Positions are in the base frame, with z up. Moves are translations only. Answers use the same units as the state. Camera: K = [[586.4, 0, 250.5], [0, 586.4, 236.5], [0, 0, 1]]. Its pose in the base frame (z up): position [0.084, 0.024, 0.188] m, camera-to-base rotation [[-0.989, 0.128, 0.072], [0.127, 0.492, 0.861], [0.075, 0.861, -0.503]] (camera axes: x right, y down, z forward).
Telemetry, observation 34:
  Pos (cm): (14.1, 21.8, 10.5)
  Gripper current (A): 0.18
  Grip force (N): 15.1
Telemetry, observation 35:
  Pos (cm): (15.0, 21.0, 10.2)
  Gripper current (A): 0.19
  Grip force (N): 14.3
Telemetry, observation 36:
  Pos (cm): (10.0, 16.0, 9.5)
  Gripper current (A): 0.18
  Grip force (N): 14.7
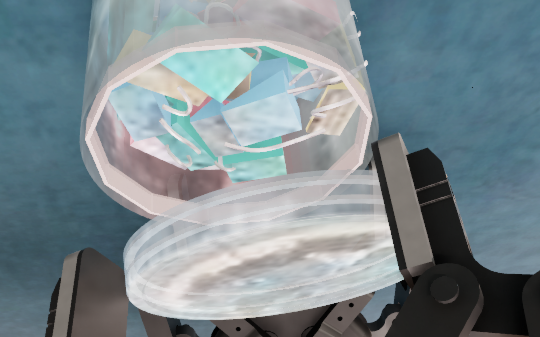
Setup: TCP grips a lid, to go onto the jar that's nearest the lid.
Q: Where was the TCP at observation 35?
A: (15.0, 21.0, 10.2)
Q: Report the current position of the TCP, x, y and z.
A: (10.0, 16.0, 9.5)
